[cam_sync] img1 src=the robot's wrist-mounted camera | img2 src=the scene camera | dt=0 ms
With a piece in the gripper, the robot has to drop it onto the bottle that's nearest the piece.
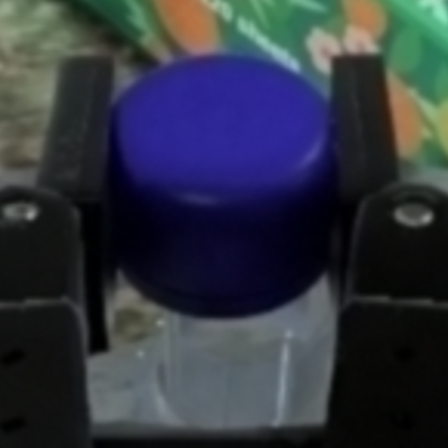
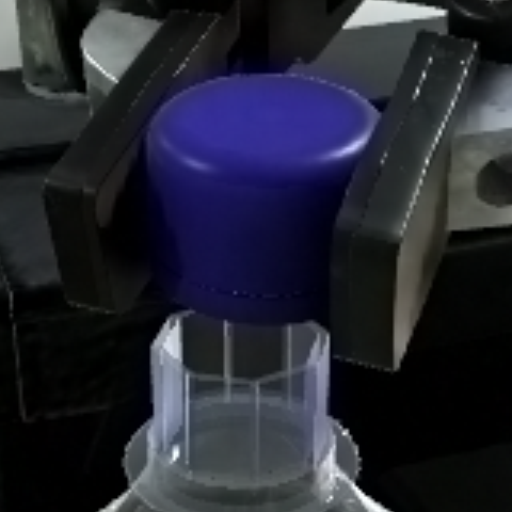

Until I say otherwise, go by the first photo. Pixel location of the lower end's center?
(223, 235)

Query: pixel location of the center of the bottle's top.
(248, 303)

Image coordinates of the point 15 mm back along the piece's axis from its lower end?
(221, 150)

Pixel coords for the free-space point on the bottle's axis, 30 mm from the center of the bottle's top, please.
(258, 154)

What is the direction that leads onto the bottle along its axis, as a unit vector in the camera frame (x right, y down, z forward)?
[-0.05, 0.65, 0.76]

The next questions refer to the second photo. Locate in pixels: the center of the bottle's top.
(241, 339)

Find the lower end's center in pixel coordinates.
(264, 262)

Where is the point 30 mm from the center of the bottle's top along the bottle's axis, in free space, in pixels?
(241, 125)

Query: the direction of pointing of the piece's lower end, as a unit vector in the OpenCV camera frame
[0.02, 0.82, 0.58]

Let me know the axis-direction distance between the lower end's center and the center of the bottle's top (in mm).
12.7

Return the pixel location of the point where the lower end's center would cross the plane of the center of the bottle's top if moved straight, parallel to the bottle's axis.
(263, 349)

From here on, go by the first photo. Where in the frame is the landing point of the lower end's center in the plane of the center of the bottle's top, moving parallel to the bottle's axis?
(221, 294)

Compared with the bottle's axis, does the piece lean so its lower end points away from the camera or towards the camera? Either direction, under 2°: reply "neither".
towards

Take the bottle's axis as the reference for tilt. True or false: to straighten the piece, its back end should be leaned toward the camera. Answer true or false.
true

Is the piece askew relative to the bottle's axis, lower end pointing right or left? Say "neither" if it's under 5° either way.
neither

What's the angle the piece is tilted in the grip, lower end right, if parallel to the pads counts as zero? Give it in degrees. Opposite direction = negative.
1

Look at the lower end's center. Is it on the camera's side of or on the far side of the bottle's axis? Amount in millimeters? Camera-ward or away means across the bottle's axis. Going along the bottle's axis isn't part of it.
1.3 mm to the far side

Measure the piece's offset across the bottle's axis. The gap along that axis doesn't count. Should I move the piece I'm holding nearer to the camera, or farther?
I should move it nearer.
